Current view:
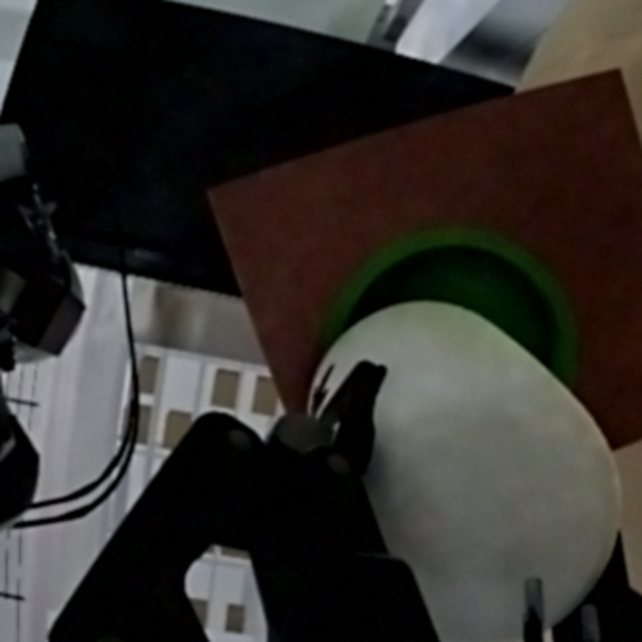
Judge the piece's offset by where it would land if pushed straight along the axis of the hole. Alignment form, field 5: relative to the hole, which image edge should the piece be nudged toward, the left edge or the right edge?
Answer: Right edge
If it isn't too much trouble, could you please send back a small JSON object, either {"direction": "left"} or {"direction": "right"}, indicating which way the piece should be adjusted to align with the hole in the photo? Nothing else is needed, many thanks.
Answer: {"direction": "right"}
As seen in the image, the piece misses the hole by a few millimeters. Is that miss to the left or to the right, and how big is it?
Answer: To the left, 11.6 mm
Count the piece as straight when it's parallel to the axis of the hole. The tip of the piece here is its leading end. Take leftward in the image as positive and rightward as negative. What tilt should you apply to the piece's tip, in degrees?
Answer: 2°
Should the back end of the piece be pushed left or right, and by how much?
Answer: Right, 2°
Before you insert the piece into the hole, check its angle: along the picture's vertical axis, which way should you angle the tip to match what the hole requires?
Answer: Down
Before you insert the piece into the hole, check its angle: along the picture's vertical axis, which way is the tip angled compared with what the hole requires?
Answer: Up
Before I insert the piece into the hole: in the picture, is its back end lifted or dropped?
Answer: Dropped
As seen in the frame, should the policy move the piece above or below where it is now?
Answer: Above
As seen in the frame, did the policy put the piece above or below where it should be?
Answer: Below
